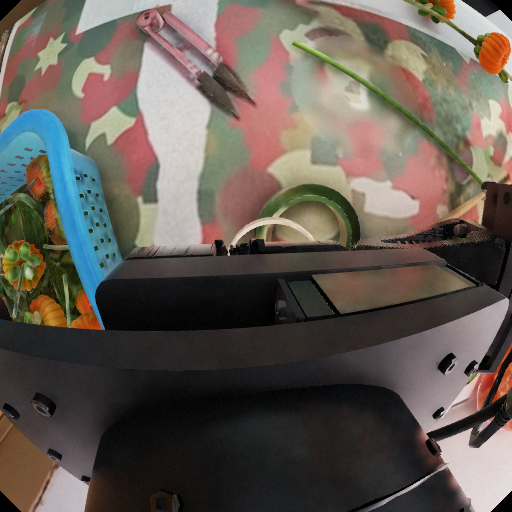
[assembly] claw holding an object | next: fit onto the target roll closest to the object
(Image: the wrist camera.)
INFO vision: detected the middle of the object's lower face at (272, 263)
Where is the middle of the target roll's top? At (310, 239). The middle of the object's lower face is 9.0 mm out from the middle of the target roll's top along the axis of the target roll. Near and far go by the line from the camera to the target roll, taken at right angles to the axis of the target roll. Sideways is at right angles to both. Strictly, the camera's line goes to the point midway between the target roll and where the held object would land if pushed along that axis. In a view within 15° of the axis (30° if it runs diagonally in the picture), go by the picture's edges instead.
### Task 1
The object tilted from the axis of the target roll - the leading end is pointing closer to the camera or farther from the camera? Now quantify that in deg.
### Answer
farther, 4.2°
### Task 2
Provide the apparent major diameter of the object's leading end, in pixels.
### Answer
92 px
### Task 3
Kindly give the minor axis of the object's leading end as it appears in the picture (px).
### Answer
88 px
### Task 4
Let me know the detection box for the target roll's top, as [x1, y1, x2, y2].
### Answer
[254, 183, 361, 290]
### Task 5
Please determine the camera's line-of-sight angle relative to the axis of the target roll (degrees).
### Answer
19.0°
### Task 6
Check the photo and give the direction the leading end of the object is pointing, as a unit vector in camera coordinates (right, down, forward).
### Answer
[0.02, -0.25, 0.97]
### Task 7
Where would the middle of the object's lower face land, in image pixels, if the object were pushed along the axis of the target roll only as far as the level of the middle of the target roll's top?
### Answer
(271, 258)
